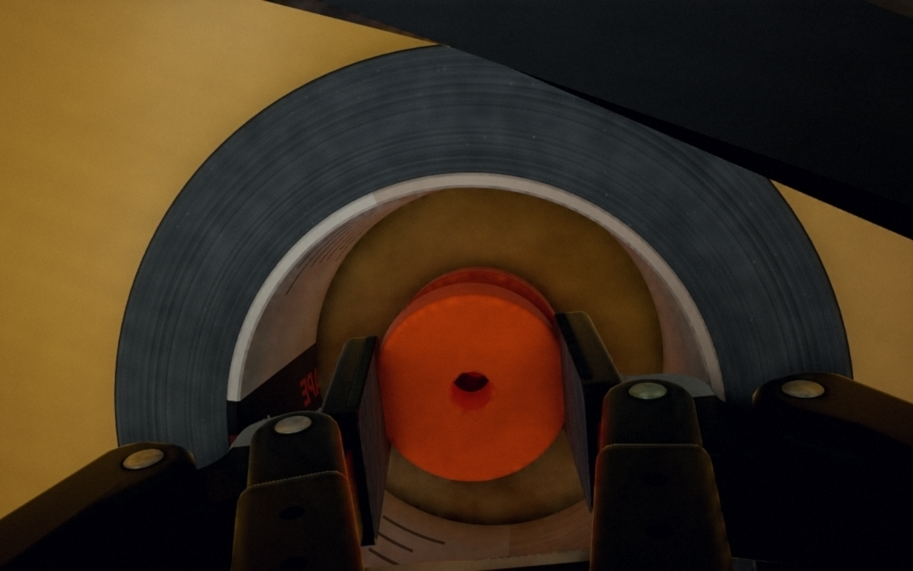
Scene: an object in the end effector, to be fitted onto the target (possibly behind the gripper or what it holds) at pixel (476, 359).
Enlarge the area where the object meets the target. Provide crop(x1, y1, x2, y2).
crop(320, 150, 610, 440)
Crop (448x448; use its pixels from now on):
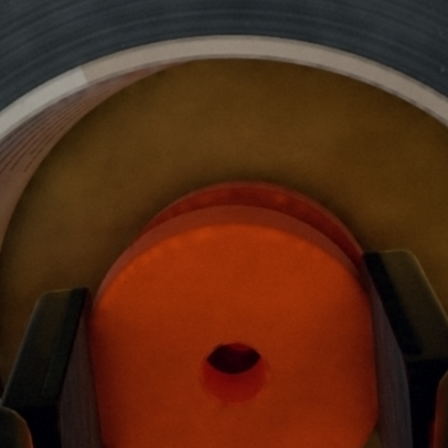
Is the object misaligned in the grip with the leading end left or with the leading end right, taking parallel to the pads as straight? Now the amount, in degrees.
0°
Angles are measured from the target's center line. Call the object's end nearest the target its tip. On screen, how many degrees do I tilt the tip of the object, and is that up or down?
7°, down
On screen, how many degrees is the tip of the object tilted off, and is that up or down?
7°, up
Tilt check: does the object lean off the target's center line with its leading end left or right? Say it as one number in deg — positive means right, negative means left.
-5
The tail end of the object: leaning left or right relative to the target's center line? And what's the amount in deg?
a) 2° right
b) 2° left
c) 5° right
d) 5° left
c
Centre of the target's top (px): (241, 323)
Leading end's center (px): (232, 344)
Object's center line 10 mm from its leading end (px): (234, 374)
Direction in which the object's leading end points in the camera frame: [-0.01, -0.25, 0.97]
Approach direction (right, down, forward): [0.09, -0.13, 0.99]
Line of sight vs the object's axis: 20°
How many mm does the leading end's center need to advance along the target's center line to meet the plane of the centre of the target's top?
Can't tell exactly when looking along the axis: probably 5 to 23 mm. A look from the side would help.
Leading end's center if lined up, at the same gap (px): (236, 342)
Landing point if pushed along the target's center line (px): (238, 325)
